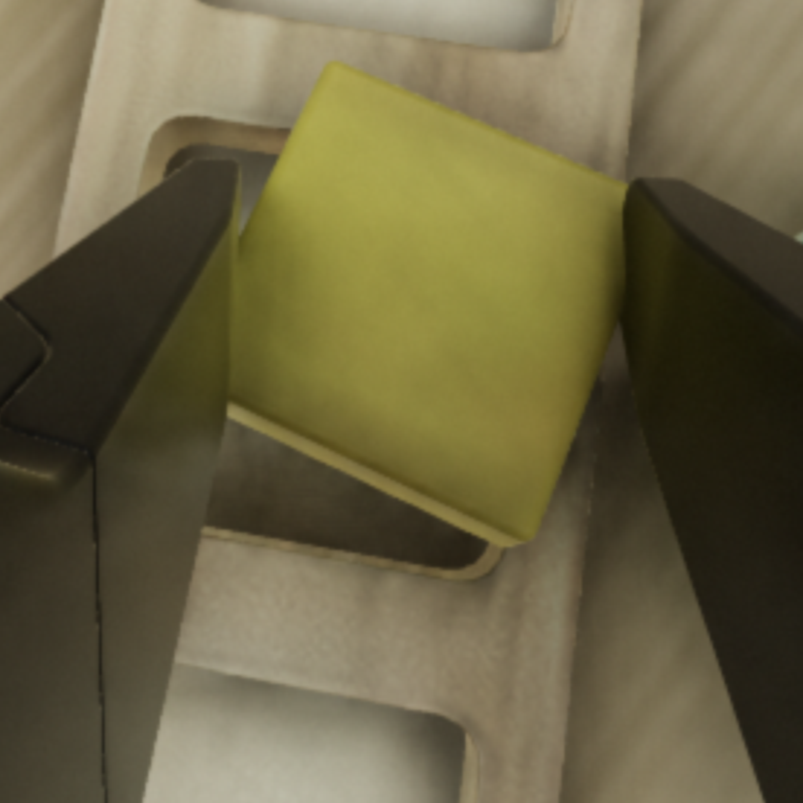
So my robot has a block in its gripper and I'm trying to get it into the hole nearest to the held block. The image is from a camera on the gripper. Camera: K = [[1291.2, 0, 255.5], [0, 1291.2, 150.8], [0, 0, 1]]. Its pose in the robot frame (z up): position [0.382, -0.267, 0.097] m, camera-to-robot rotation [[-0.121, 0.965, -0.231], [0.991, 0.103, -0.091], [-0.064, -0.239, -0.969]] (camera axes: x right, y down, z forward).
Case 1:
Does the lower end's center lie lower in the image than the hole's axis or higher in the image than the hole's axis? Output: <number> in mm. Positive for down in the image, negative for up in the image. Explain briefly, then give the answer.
Lower end at (410, 311), hole at (318, 336)
Gap along the axis ≈ 5.1 mm
Pushed straight in, it lands at (407, 318)
Its miss has a component of 17.7 px up in the image
Scale that way ≈ 10.55 px/mm
Offset = 17.7 / 10.55 = 1.7 mm
=> -1.7

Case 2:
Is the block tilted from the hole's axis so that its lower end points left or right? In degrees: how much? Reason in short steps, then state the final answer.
Lower end at (410, 311)
10 mm back along its center line: (423, 284)
If it were straight, that would be at (416, 297)
The difference has a component of 7.3 px right
At about 12.0 px/mm, that's 7.3 / 12.0 = 0.6 mm
Its upper end leans asin(0.6 / 10) = 3° that way, so its lower end points left
=> 3° left

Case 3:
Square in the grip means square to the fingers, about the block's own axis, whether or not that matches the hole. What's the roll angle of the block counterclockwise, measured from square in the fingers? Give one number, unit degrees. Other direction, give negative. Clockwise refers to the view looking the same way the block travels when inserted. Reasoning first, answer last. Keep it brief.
Across its lower end, its midline runs from (253, 240) to (574, 386)
Square in the fingers, that would run from (236, 304) to (585, 319)
So it's rolled about 23° clockwise
=> -23

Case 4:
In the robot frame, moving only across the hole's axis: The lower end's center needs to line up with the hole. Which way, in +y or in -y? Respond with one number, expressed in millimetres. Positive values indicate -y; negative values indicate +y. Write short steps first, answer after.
Move right ≈ -8.5 mm, along [-0.12, 0.99, 0.00]
Move down in the image ≈ 1.7 mm, along [0.99, 0.12, 0.00]
y: -8.5 × 0.99 + 1.7 × 0.12 = -8.2 mm
=> +8.2

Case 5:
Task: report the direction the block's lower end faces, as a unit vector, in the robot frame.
[0.12, -0.05, -0.99]

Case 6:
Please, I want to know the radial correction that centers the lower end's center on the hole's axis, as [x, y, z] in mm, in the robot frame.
[2.7, -8.2, 0.0]

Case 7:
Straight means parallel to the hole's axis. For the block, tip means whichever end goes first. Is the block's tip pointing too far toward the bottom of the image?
Yes

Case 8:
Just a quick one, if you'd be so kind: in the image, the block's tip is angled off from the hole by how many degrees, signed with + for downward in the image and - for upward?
+6°

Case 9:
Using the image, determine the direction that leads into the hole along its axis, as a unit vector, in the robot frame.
[0.00, 0.00, -1.00]

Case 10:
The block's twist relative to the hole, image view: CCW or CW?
CW

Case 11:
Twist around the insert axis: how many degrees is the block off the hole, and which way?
15°, clockwise

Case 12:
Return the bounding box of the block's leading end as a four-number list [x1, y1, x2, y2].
[177, 98, 633, 553]

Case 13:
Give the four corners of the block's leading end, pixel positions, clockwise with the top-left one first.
(323, 98), (633, 233), (509, 553), (177, 394)

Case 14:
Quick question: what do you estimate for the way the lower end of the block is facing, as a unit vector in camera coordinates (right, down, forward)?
[0.00, 0.34, 0.94]
